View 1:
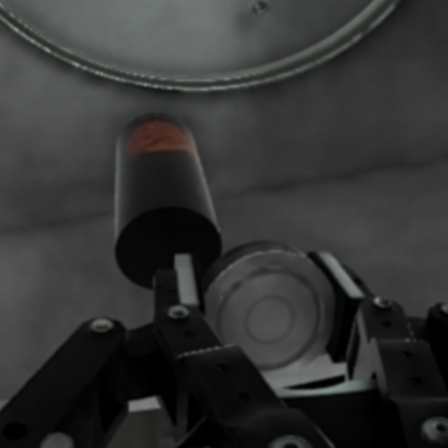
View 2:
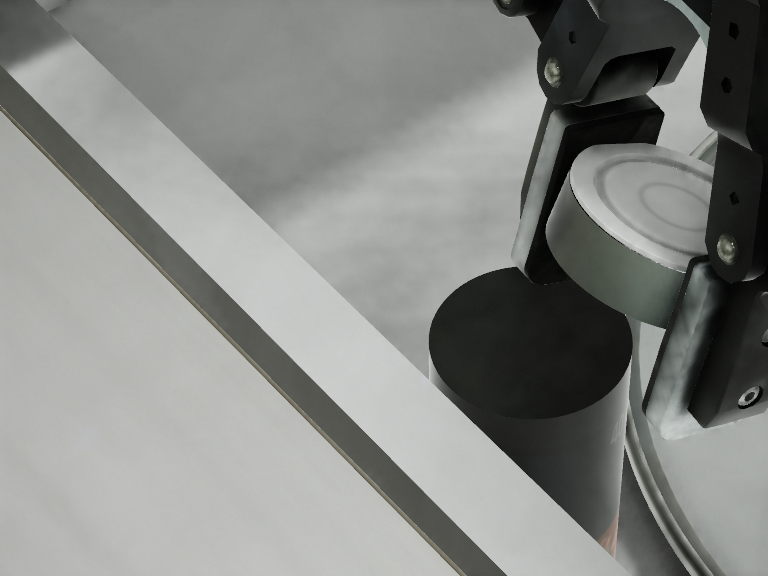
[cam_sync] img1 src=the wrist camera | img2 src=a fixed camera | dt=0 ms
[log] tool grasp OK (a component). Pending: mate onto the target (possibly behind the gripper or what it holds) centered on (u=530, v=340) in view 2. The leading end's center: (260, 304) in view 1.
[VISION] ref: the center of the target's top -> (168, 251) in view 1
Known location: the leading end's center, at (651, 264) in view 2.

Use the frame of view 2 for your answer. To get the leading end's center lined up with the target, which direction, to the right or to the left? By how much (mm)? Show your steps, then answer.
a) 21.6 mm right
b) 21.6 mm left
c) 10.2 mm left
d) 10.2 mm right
Leading end at (651, 264), target at (530, 340)
Gap along the axis ≈ 39.9 mm
Pushed straight on, it lands at (638, 406)
Its miss has a component of 112.1 px to the right
Scale that way ≈ 5.18 px/mm
Offset = 112.1 / 5.18 = 21.6 mm
=> b
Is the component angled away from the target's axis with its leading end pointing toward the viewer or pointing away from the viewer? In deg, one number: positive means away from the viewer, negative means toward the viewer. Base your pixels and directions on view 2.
-15
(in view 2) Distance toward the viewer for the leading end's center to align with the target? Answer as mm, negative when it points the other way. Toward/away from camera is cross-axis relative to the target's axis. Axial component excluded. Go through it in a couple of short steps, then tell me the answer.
View 2: leading end at (651, 264), target at (530, 340)
View 1: leading end at (260, 304), target at (168, 251)
Let g be the gap along the axis, d the offset away from view 2's camera, and s the offset to the right in view 2
s ≈ 21.7 mm
In view 2 it looks 14.4 mm out along the axis: 0.66 g + 0.75 d - 0.03 s = 14.4
In view 1 it looks 19.7 mm out along the axis: 0.62 g - 0.51 d - 0.59 s = 19.7
Solving: g = 40.0 mm, d = -15.1 mm
=> -15.1
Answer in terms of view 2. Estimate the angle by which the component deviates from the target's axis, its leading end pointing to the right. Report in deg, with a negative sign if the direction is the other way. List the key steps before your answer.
Leading end at (651, 264)
10 mm back along its center line: (672, 219)
If it were straight, that would be at (654, 225)
The difference has a component of 17.6 px to the right
At about 5.71 px/mm, that's 17.6 / 5.71 = 3.1 mm
Its tail end leans asin(3.1 / 10) = 18° that way, so its leading end points to the left
=> -18
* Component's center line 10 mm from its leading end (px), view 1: (267, 316)
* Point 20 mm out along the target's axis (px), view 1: (173, 288)
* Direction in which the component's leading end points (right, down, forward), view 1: [0.01, -0.17, 0.99]
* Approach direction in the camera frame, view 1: [-0.03, -0.55, 0.84]
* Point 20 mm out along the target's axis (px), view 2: (532, 271)
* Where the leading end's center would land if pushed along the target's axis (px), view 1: (236, 228)
